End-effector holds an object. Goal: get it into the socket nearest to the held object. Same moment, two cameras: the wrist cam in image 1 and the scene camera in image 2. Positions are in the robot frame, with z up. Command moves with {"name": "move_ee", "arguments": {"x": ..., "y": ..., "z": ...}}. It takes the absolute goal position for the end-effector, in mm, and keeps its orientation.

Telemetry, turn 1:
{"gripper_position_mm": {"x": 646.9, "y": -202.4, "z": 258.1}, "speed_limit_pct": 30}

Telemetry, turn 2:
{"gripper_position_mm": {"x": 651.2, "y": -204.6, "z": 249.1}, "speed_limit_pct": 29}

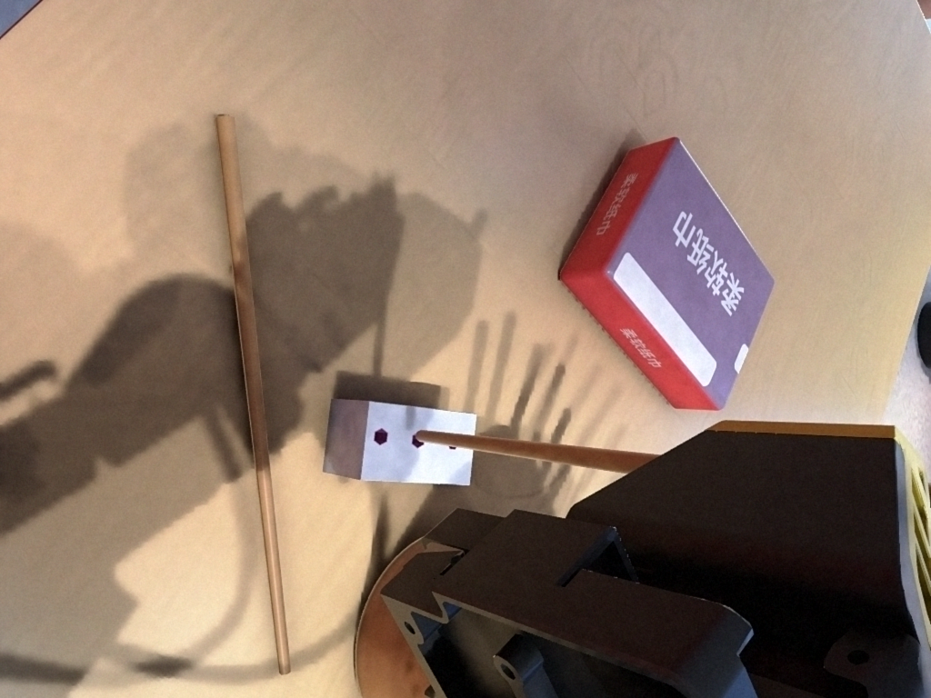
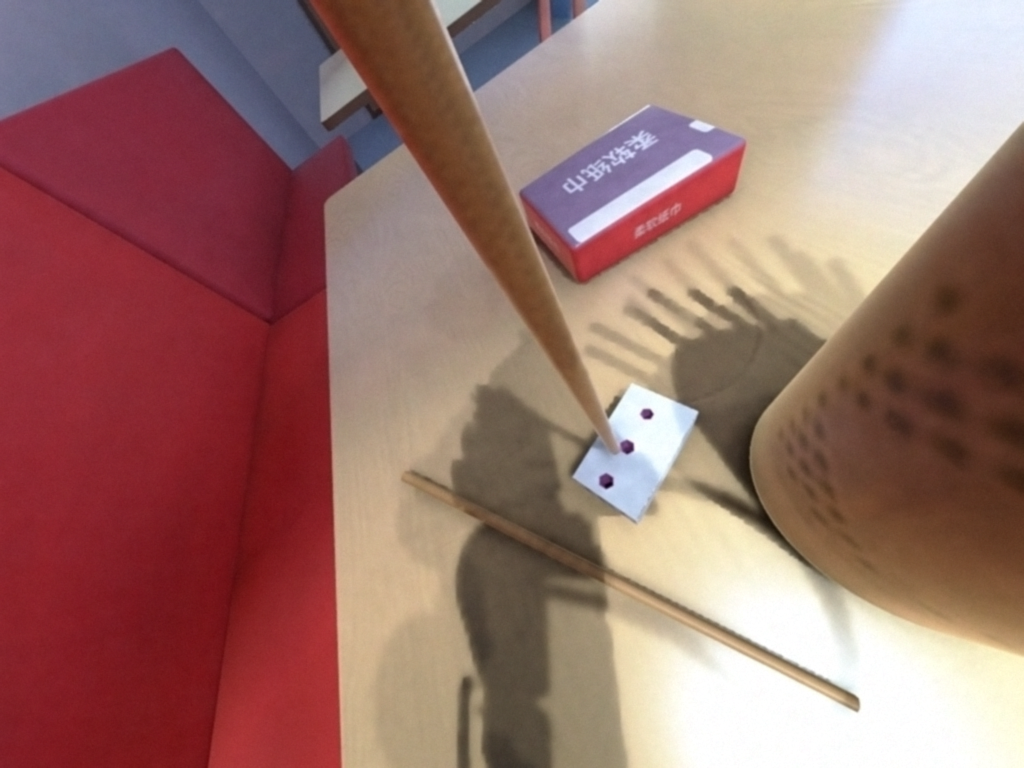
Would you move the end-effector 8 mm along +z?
{"name": "move_ee", "arguments": {"x": 651.2, "y": -204.6, "z": 257.1}}

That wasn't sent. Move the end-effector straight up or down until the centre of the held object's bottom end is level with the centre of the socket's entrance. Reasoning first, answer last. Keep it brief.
Now at {"x": 651.2, "y": -204.6, "z": 249.1}
Move by {"x": 0.0, "y": 0.0, "z": -9.5}
x: 651.2 + 0.0 = 651.2
y: -204.6 + 0.0 = -204.6
z: 249.1 - 9.5 = 239.6
Final answer: {"name": "move_ee", "arguments": {"x": 651.2, "y": -204.6, "z": 239.6}}

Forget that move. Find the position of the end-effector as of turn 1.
{"x": 646.9, "y": -202.4, "z": 258.1}

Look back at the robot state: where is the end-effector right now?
{"x": 651.2, "y": -204.6, "z": 249.1}
